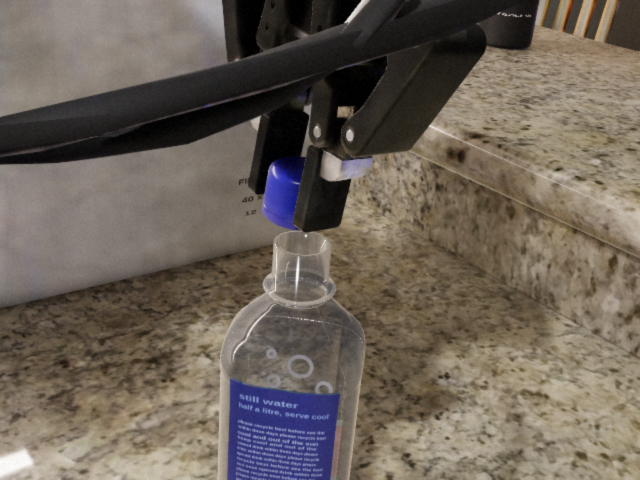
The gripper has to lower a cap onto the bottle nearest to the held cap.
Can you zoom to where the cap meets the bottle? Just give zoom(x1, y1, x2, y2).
zoom(200, 140, 340, 280)
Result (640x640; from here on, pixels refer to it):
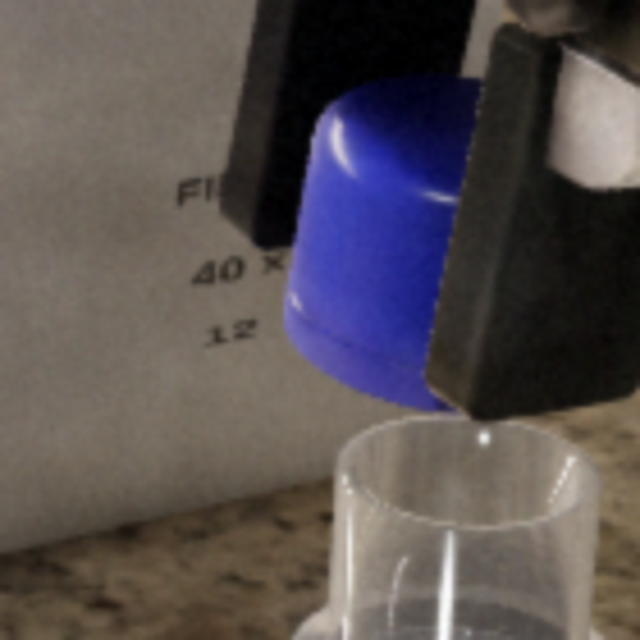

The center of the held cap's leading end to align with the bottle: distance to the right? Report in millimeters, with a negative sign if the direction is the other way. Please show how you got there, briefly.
Lower end at (440, 339), bottle at (469, 472)
Gap along the axis ≈ 9.2 mm
Pushed straight on, it lands at (434, 425)
Its miss has a component of 38.4 px to the left
Scale that way ≈ 10.45 px/mm
Offset = 38.4 / 10.45 = 3.7 mm
So: 3.7

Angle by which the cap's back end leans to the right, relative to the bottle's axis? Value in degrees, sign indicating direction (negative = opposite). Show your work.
Lower end at (440, 339)
10 mm back along its center line: (457, 246)
If it were straight, that would be at (447, 243)
The difference has a component of 10.0 px to the right
At about 10.58 px/mm, that's 10.0 / 10.58 = 0.9 mm
Its back end leans asin(0.9 / 10) = 5° that way, so its lower end points to the left
So: 5

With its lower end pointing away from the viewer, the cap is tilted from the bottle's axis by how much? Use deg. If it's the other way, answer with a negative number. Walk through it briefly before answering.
Lower end at (440, 339)
10 mm back along its center line: (457, 246)
If it were straight, that would be at (447, 243)
The difference has a component of 1.8 px toward the viewer
At about 4.11 px/mm, that's 1.8 / 4.11 = 0.4 mm
Its back end leans asin(0.4 / 10) = 2° that way, so its lower end points away from the viewer
So: 2

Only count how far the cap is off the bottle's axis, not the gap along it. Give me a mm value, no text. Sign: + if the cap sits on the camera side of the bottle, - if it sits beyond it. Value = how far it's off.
-9.7
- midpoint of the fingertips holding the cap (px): (421, 314)
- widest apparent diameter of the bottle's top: 266 px
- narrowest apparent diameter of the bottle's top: 118 px
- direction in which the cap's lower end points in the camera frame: [-0.17, 0.86, 0.47]
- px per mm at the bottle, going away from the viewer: 4.7
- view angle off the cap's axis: 63 degrees
